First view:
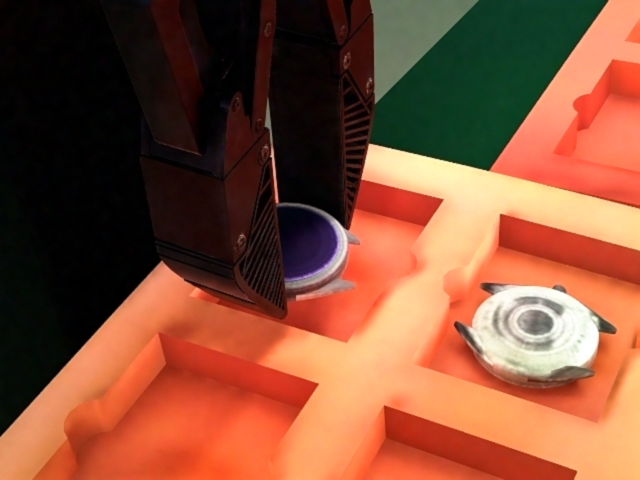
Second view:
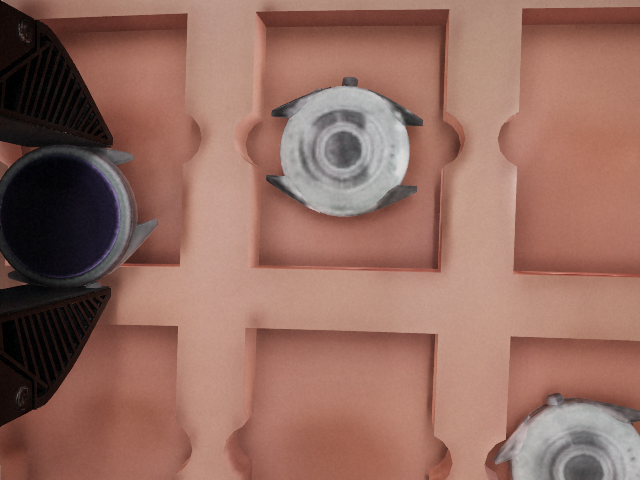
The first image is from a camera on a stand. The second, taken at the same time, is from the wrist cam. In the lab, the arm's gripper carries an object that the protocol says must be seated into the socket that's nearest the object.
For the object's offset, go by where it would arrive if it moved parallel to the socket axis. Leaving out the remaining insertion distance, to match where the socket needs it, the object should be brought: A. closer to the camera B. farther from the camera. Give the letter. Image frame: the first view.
B
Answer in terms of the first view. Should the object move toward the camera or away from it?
away
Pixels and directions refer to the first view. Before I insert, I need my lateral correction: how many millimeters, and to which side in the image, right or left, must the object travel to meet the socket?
13 mm, right
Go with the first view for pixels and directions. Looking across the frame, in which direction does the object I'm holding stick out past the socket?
To the left.
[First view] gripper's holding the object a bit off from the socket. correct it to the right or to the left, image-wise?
to the right
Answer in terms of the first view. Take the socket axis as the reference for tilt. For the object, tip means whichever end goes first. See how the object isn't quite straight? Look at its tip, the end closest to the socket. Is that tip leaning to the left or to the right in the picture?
Left
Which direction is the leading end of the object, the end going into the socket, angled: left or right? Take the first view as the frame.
left
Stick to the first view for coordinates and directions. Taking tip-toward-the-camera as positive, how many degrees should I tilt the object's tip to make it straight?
2.3 degrees
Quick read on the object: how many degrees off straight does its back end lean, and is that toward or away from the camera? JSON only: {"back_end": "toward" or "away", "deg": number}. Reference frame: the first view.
{"back_end": "toward", "deg": 2.3}
